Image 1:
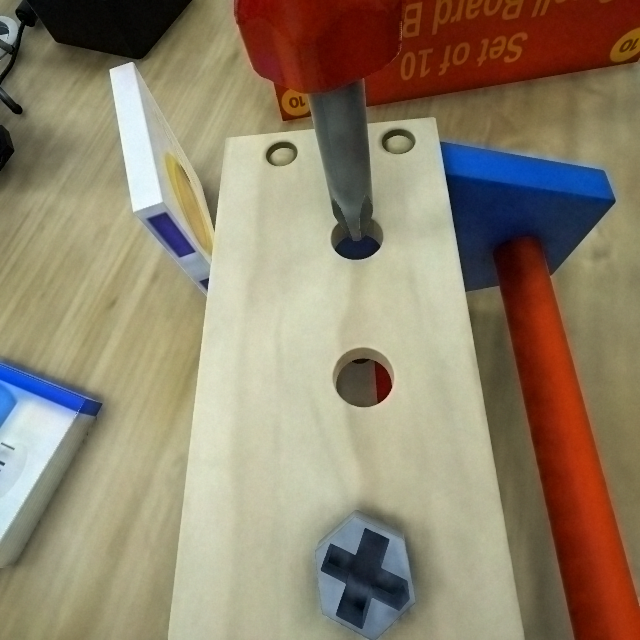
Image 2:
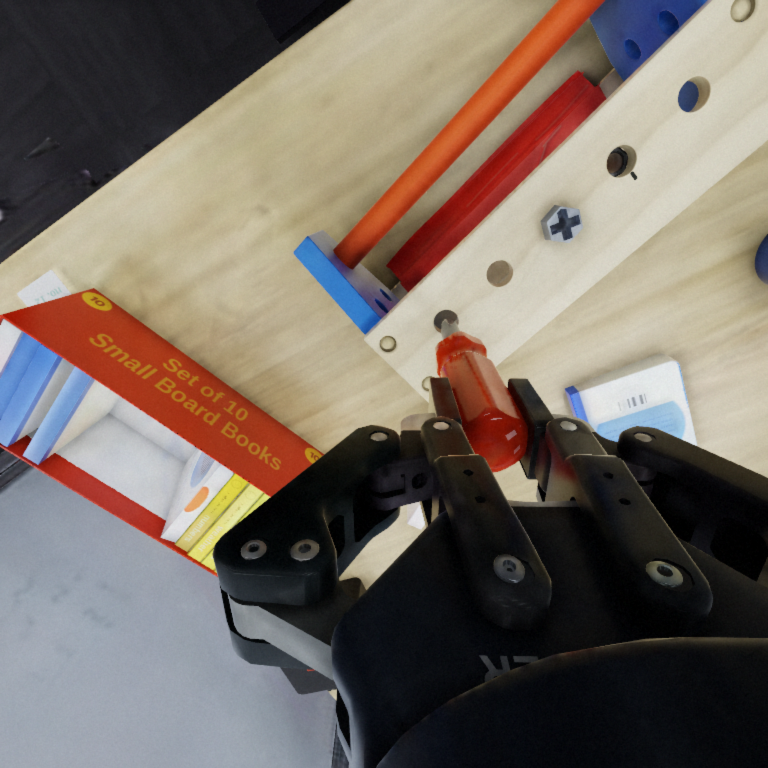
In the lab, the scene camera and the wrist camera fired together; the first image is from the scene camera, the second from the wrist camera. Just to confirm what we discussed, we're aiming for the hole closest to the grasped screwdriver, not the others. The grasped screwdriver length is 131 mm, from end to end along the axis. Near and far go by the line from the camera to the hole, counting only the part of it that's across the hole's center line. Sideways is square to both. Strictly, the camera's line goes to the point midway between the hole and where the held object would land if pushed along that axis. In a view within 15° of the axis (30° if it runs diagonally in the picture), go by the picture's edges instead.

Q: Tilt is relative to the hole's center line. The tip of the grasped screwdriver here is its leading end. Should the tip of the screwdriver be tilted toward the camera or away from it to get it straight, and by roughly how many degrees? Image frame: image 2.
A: Away from the camera, 3°
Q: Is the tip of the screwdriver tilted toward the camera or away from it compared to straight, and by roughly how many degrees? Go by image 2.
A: Toward the camera, 3°
